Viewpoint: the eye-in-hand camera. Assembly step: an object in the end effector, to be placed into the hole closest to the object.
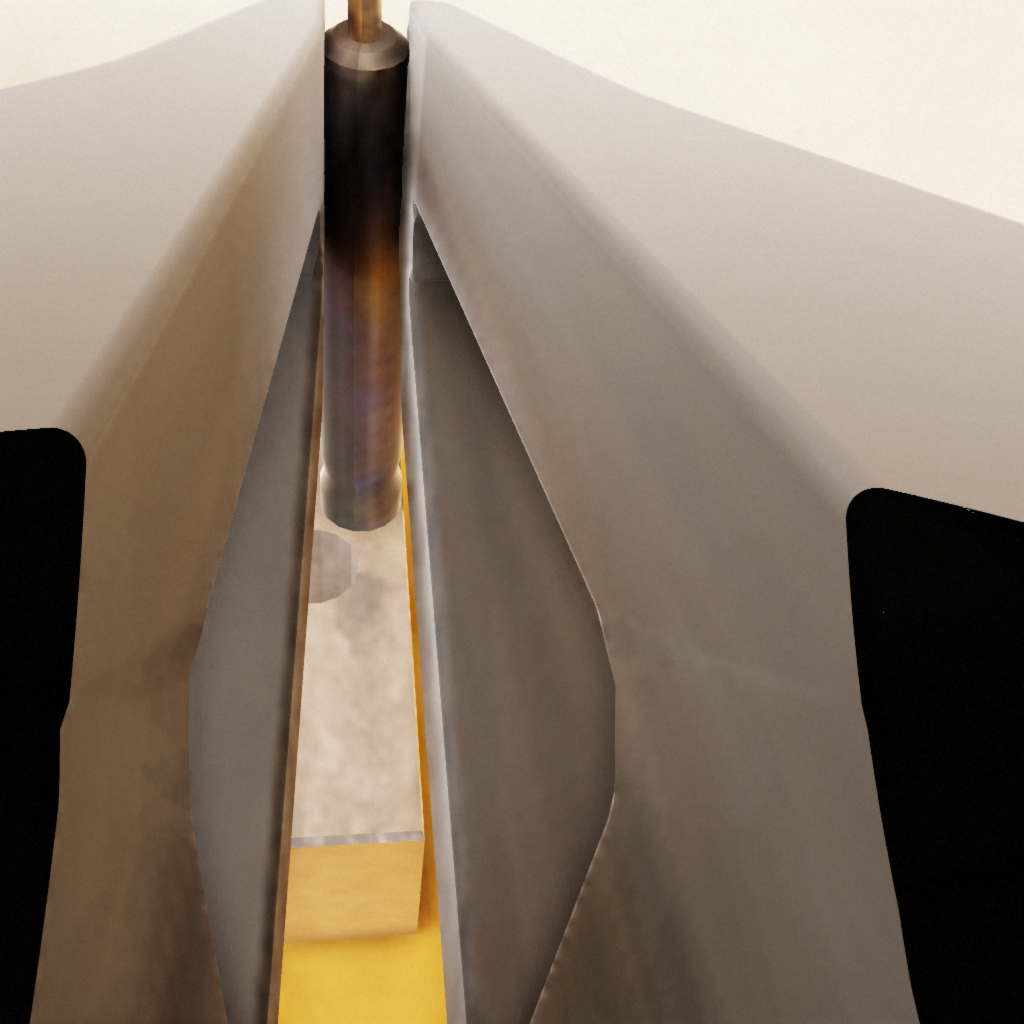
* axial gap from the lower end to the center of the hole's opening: 0.0053 m
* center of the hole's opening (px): x=311, y=565
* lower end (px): x=360, y=504
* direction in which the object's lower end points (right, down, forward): [-0.10, 0.62, 0.78]

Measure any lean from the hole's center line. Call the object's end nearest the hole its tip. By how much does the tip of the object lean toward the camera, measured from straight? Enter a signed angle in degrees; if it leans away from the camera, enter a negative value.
-3°

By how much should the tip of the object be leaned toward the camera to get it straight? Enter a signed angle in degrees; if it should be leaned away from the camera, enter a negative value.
3°
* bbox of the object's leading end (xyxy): [320, 473, 400, 536]
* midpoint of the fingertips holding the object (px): x=364, y=95
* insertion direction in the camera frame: [-0.09, 0.66, 0.75]
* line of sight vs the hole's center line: 39 degrees

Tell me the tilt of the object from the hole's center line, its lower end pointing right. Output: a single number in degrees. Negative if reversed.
0
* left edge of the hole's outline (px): x=262, y=567

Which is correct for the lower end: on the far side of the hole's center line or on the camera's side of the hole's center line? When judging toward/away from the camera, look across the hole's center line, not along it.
far side

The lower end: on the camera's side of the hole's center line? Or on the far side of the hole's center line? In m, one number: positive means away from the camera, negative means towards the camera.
0.0028
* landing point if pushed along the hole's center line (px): x=360, y=541
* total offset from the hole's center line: 0.0055 m
